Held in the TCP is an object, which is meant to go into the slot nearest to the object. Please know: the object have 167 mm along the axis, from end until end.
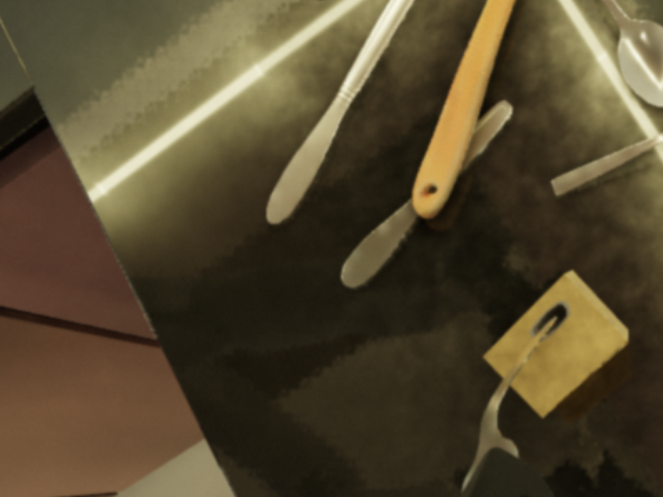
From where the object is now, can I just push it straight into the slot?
Not yet. Tilt the object's rear end 9° up in the image, pivoting on its leading end. Then slide it straight in.

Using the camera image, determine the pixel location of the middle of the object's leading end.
(549, 322)

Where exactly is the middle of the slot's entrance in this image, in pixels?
(550, 321)

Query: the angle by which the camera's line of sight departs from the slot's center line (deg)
11°

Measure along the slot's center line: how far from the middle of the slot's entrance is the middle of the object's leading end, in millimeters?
Hard to tell from nearly end-on: about 0 to 22 mm. A side view would settle it.

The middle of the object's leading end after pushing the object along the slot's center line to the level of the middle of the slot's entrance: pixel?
(550, 322)
